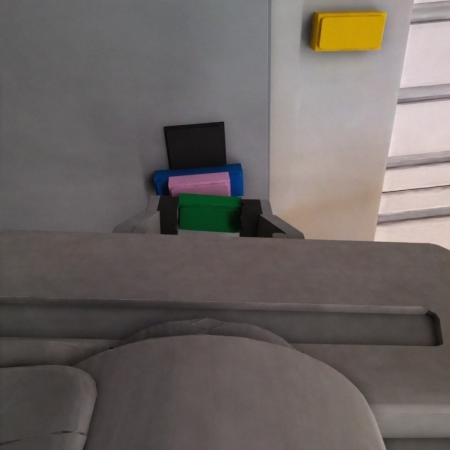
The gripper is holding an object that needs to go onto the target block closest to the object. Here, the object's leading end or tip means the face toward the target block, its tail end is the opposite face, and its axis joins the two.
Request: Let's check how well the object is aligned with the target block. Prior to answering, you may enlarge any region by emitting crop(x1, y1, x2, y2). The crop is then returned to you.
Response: crop(140, 130, 290, 280)
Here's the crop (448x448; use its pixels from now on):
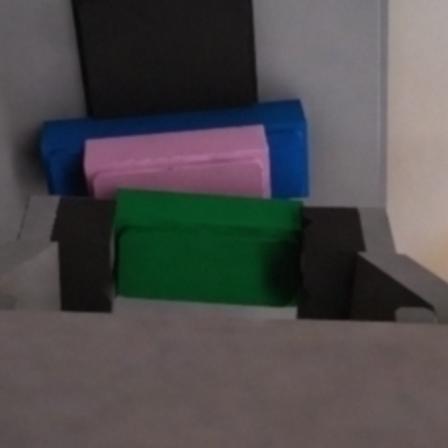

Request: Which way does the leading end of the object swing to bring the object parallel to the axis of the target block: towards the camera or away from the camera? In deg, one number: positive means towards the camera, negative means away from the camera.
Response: -2

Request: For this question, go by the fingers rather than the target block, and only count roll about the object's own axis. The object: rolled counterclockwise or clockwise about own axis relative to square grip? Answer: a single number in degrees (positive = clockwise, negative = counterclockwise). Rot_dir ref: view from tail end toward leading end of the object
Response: 2

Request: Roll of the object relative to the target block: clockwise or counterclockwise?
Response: Clockwise

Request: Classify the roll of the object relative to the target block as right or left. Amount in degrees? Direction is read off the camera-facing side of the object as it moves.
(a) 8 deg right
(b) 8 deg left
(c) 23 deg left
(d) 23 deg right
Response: a

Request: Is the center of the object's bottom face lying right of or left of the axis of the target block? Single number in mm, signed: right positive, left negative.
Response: 4.2

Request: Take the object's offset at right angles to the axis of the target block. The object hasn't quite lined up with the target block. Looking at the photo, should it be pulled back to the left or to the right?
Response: It should be pulled back to the left.

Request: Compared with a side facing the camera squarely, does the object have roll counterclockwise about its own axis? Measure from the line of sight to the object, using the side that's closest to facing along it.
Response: No

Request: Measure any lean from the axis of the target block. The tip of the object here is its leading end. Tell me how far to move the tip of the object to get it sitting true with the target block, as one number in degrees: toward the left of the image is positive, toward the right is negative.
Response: 5°

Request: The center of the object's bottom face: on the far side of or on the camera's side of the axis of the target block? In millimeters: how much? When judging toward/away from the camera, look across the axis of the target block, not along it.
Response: Far side, 4.2 mm
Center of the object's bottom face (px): (208, 233)
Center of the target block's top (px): (180, 202)
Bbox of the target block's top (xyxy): [90, 159, 267, 244]
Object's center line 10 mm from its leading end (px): (207, 265)
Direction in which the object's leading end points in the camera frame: [-0.01, -0.58, 0.82]
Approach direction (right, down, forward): [-0.09, -0.55, 0.83]
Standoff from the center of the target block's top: 4.3 mm
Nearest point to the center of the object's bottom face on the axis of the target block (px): (181, 214)
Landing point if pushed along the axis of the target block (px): (206, 220)
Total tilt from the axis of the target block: 5 deg
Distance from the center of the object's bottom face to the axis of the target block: 6.0 mm
